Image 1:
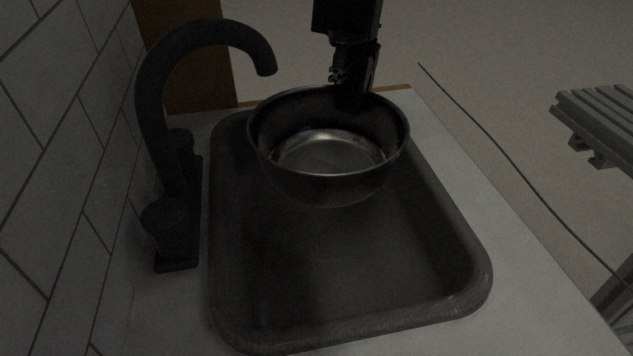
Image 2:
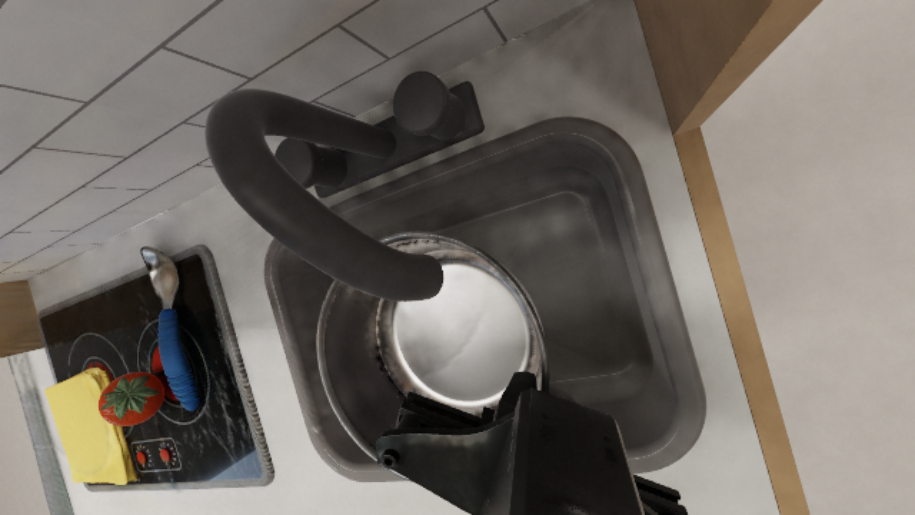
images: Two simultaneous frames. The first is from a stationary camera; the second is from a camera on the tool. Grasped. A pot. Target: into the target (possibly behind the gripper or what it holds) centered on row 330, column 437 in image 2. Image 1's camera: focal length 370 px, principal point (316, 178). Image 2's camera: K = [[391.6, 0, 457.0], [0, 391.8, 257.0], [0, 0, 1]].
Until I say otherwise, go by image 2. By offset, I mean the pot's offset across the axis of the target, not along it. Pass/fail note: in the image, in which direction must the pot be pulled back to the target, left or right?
Left
